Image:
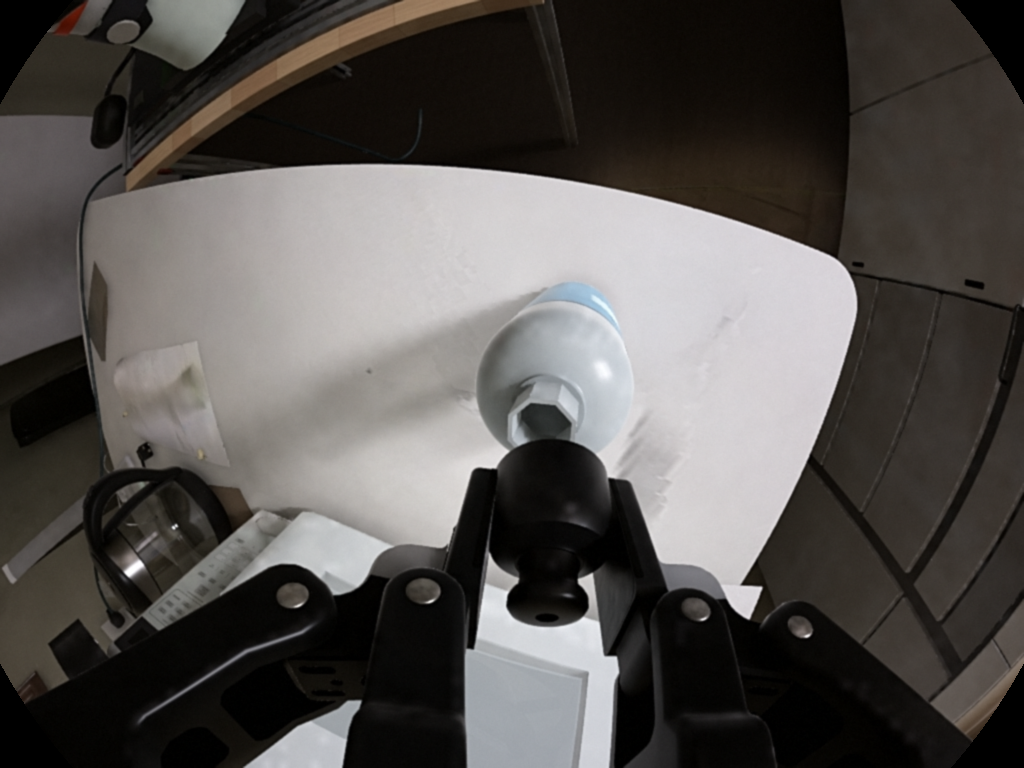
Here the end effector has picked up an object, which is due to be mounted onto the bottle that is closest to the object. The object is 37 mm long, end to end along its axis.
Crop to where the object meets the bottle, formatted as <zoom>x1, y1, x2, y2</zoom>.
<zoom>360, 370, 680, 690</zoom>
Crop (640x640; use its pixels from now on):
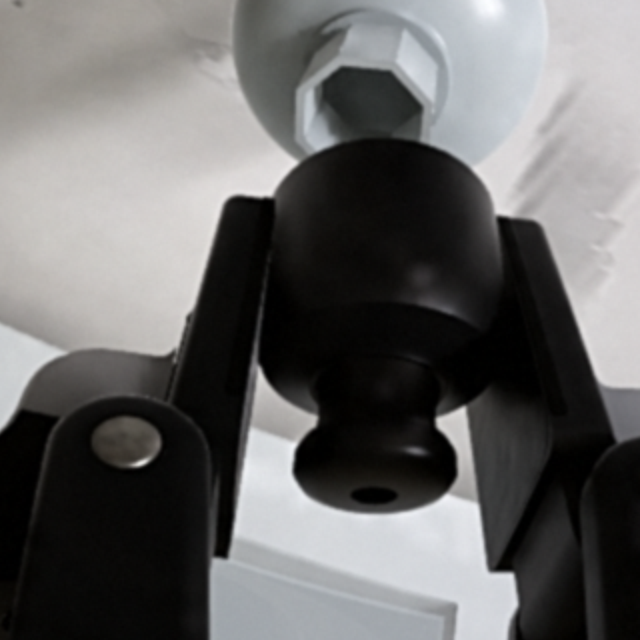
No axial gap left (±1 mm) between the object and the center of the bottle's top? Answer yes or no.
no
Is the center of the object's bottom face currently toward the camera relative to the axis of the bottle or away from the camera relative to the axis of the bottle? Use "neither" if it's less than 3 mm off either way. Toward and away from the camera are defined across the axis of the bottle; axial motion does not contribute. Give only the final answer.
neither
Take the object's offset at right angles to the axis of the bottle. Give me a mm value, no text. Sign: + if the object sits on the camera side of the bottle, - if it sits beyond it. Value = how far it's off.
1.5
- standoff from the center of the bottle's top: 27.2 mm
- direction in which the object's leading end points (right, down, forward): [0.08, -0.55, 0.83]
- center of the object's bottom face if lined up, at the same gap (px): [334, 215]
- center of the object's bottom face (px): [381, 217]
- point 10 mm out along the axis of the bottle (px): [353, 152]
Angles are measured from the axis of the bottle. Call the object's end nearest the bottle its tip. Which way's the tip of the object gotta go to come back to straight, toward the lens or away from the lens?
Away
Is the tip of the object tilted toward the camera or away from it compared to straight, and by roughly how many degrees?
Toward the camera, 13.1°
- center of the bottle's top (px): [362, 122]
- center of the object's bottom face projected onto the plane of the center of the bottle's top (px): [400, 122]
